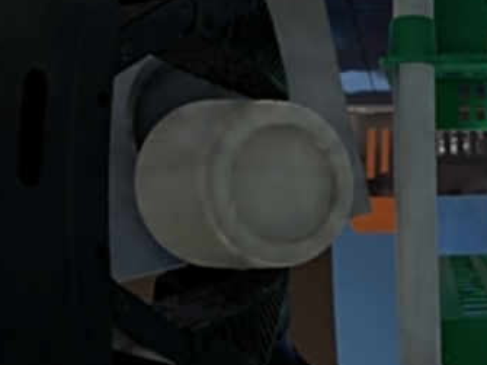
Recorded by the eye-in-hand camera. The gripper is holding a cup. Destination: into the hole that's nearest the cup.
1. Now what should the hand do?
Swing the cup's tail end 12.6° to the left, pivoting on its leading end. Shift the cup 6 mm to the left and 31 mm toward the top of the picture. Then push it straight in.

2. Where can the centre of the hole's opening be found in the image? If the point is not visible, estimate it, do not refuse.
(205, 115)

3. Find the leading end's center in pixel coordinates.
(214, 183)

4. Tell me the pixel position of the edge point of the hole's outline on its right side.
(284, 121)

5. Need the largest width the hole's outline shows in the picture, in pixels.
165 px

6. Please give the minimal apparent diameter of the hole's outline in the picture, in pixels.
158 px

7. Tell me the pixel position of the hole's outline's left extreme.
(125, 108)

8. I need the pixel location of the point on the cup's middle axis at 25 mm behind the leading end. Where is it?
(231, 183)

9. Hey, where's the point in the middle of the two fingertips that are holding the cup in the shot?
(283, 183)

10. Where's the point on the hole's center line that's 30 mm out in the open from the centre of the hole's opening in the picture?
(207, 105)

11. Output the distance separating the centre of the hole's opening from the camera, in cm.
24.7 cm
